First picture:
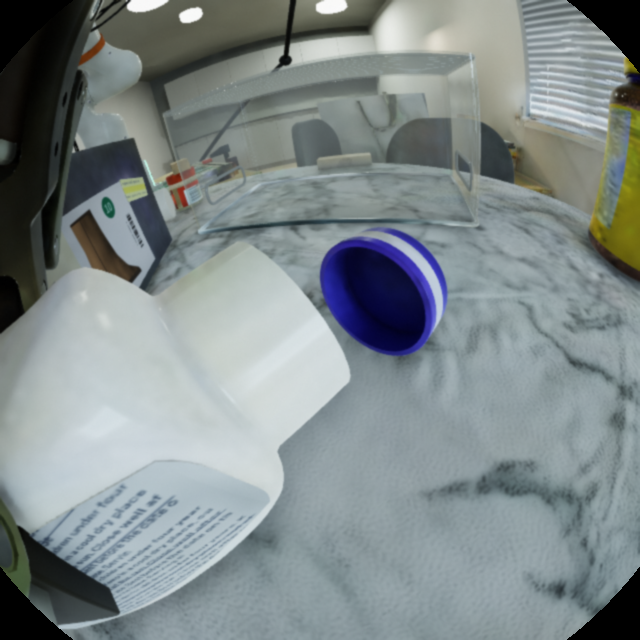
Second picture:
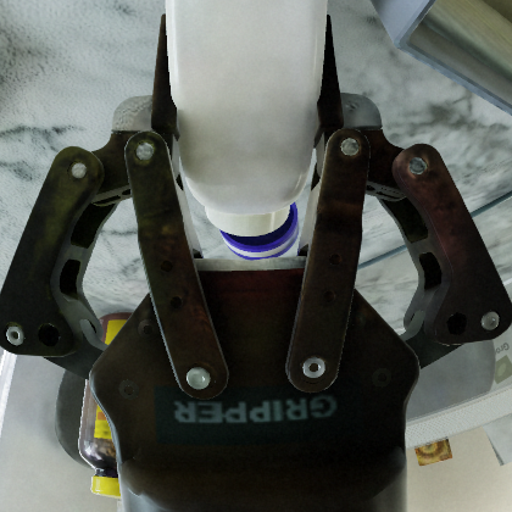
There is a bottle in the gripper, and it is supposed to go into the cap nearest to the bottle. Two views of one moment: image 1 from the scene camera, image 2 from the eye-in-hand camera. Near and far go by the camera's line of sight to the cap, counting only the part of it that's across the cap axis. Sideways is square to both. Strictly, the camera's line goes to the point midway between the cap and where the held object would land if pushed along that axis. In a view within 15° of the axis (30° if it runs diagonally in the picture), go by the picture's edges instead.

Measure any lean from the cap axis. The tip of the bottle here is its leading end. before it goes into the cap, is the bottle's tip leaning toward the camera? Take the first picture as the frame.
yes
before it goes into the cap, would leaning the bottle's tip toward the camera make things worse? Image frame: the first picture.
yes
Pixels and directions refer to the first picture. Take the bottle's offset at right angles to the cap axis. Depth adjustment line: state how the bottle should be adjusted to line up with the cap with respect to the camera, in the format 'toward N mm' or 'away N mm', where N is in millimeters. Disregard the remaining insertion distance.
away 12.3 mm
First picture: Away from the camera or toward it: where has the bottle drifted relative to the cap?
Toward it
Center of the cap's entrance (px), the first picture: (371, 302)
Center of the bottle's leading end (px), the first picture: (286, 316)
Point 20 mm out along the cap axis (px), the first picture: (328, 342)
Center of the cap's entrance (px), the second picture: (256, 215)
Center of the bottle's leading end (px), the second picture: (247, 206)
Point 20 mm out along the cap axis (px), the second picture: (250, 191)
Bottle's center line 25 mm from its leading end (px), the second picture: (246, 158)
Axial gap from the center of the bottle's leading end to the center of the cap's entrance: 31.0 mm
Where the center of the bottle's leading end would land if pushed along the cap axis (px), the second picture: (258, 243)
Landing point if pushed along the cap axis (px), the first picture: (370, 253)
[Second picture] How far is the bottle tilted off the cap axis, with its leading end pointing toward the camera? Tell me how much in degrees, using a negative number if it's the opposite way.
10
